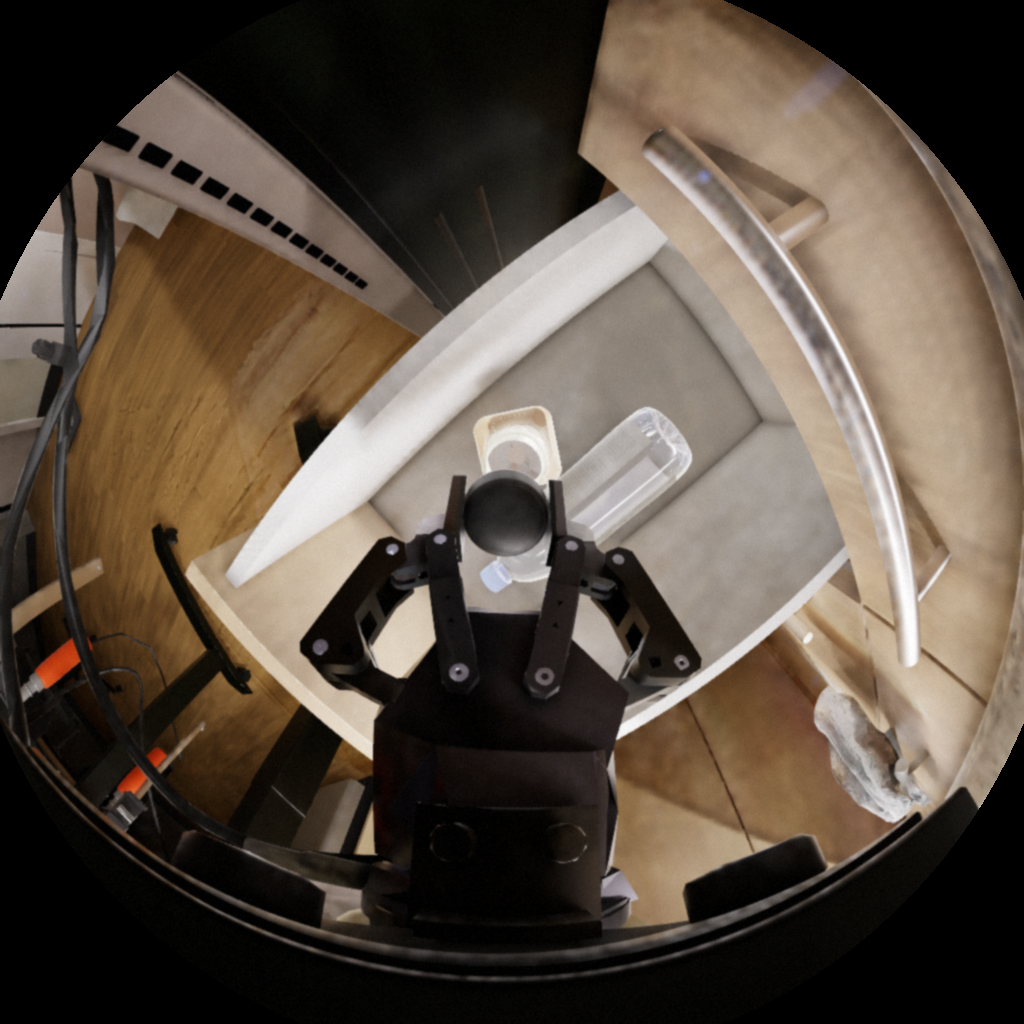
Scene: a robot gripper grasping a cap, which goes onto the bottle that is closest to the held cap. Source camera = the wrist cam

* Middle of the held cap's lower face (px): [505, 507]
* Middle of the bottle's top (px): [513, 468]
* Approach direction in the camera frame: [0.04, -0.27, 0.96]
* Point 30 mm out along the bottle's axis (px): [511, 478]
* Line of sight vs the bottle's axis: 9.4°
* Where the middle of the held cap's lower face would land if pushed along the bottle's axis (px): [508, 494]
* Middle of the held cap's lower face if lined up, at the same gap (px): [511, 477]
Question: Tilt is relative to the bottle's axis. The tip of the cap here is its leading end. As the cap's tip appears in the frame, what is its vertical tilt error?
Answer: Tip tilted up
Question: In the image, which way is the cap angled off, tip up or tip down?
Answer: Tip up
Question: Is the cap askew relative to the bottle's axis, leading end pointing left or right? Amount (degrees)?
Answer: 2.9° left
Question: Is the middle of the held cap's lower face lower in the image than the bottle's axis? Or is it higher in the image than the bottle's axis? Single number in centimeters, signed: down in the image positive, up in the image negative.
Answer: 1.5
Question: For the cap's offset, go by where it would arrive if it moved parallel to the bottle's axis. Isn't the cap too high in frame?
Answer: No
